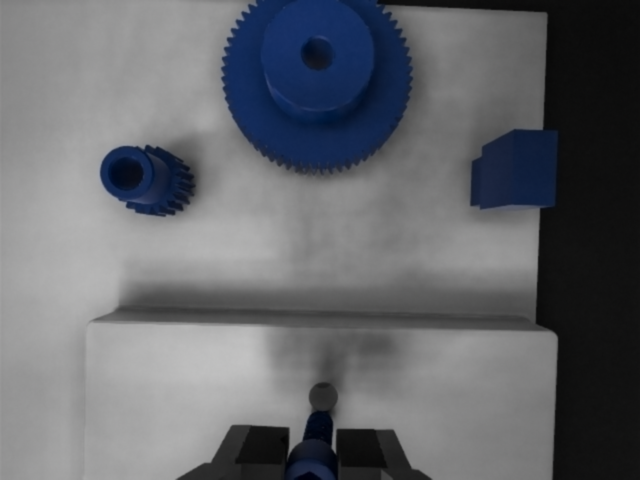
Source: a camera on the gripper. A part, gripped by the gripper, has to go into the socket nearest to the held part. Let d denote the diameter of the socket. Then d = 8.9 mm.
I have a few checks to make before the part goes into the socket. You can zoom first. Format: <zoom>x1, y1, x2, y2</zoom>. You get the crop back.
<zoom>220, 310, 390, 480</zoom>
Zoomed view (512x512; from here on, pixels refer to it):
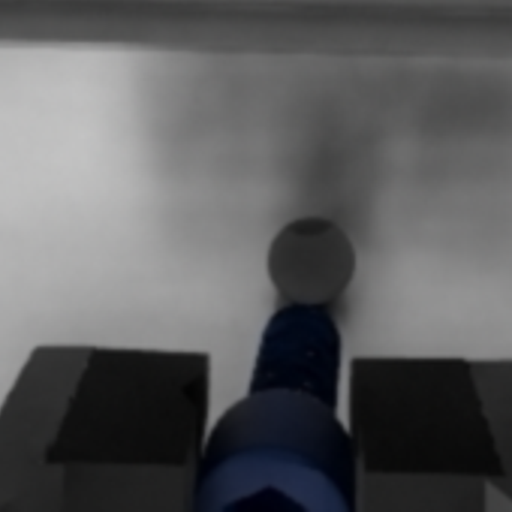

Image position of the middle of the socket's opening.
[311, 261]

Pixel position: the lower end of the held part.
[301, 342]

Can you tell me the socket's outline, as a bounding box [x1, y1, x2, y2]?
[268, 218, 354, 304]

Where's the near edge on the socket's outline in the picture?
[309, 218]

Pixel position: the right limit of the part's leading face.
[341, 342]

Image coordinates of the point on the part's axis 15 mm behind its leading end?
[287, 431]

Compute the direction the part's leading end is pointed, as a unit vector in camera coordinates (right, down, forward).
[0.08, 0.09, 0.99]

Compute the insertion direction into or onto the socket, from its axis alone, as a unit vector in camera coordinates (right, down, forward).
[-0.02, -0.01, 1.00]

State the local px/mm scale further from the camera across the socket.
9.4

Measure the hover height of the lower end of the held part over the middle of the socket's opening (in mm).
1.4

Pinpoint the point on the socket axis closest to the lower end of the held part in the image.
[312, 268]

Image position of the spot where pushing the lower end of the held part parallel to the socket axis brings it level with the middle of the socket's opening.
[301, 334]

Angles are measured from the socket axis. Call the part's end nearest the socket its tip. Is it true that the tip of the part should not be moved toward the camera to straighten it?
No

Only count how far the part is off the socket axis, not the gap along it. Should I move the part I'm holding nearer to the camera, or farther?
I should move it nearer.

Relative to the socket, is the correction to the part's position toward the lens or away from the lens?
Toward the lens

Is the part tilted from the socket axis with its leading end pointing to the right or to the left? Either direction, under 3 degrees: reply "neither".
right

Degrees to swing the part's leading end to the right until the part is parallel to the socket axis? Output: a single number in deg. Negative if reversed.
-5.7
